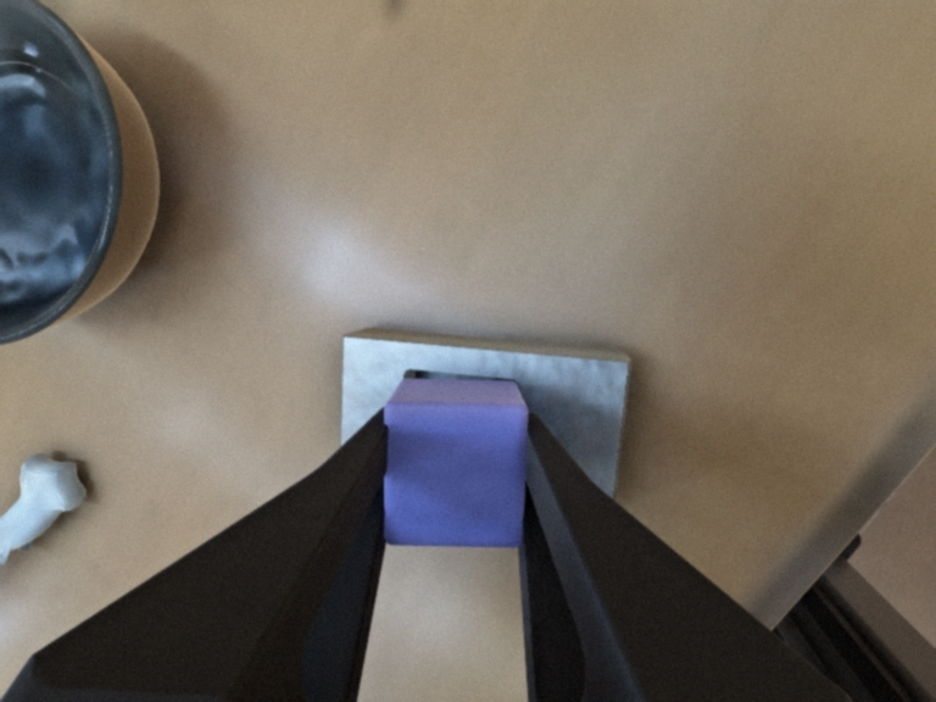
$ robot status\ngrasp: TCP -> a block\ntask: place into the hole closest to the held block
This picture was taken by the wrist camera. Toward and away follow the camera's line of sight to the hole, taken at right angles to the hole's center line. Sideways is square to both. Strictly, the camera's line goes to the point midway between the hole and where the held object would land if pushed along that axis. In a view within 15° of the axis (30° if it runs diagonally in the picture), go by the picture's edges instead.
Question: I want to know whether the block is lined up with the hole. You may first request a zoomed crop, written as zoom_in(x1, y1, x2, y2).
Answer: zoom_in(330, 330, 560, 560)
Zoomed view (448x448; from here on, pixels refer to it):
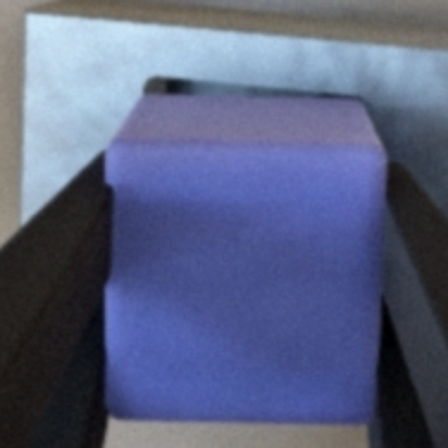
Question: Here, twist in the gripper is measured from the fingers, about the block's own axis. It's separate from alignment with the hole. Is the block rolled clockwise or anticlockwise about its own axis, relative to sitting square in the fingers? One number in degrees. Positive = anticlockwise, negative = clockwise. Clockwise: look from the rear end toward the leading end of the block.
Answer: +2
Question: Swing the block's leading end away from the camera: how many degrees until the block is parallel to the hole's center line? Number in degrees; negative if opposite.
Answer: -6
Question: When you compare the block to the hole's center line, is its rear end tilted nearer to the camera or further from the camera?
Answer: nearer
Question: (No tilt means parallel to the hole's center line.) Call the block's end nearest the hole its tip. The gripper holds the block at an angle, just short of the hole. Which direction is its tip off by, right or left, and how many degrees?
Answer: Left, 8 degrees
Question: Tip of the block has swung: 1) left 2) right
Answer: 1
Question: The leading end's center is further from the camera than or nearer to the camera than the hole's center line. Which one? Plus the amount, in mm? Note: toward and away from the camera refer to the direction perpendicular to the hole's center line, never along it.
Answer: nearer, 0.5 mm
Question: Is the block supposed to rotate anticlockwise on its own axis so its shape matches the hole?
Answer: no
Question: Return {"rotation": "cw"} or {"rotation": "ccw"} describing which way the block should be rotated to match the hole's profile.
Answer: {"rotation": "cw"}
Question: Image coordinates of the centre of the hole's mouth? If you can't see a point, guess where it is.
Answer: (249, 205)
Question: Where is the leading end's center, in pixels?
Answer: (248, 210)
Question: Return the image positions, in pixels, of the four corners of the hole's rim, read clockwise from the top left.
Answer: (143, 74), (374, 97), (354, 334), (133, 304)
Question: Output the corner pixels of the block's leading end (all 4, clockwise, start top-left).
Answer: (136, 91), (364, 97), (355, 326), (135, 321)
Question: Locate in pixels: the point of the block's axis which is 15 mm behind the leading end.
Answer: (245, 251)
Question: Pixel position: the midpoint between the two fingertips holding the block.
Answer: (251, 194)
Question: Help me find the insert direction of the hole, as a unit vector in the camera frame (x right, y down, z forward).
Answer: [0.17, -0.15, 0.97]
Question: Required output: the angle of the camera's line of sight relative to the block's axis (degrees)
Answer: 18 degrees
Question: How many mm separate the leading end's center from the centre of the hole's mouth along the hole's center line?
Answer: 3.2 mm
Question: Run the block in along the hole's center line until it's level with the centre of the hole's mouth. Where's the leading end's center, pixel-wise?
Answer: (252, 203)
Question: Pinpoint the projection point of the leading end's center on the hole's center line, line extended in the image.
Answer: (244, 212)
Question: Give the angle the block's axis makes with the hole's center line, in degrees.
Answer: 10 degrees
